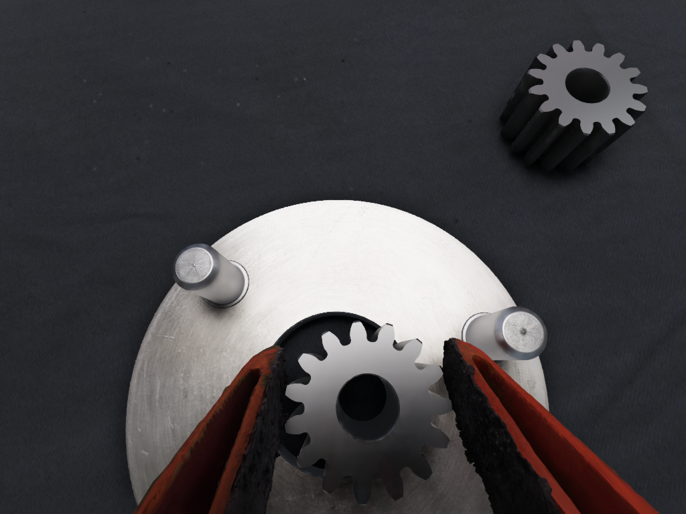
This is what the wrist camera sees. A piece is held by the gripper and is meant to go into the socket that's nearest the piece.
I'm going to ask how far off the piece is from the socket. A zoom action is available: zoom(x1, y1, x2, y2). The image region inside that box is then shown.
zoom(220, 174, 560, 514)
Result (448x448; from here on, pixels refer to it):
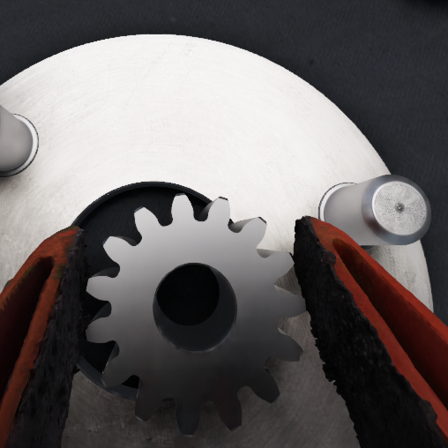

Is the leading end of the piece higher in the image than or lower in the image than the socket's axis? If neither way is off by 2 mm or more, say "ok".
ok

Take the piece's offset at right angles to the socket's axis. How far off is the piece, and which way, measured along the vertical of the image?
1.3 mm toward the bottom

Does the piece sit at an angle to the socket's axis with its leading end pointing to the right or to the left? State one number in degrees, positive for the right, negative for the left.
-1

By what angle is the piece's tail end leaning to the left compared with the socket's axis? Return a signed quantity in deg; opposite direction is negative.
-1

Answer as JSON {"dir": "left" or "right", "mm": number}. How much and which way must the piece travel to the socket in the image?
{"dir": "left", "mm": 8.6}

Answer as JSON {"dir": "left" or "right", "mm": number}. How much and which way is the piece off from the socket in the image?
{"dir": "right", "mm": 8.6}

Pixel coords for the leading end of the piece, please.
(187, 291)

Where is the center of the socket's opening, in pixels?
(152, 284)

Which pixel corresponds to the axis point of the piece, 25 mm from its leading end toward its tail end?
(194, 306)

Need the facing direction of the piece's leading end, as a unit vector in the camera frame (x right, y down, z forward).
[0.00, 0.27, 0.96]

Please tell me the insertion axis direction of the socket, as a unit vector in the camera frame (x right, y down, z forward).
[0.02, 0.29, 0.96]

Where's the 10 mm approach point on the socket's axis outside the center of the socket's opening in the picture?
(150, 288)

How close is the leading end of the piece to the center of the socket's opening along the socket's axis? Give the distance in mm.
Can't tell exactly when looking along the axis: about 0 to 8 mm. A side view would settle it.

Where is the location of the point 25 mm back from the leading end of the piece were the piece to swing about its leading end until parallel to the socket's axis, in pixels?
(192, 304)

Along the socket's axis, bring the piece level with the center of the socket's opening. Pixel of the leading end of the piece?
(187, 290)
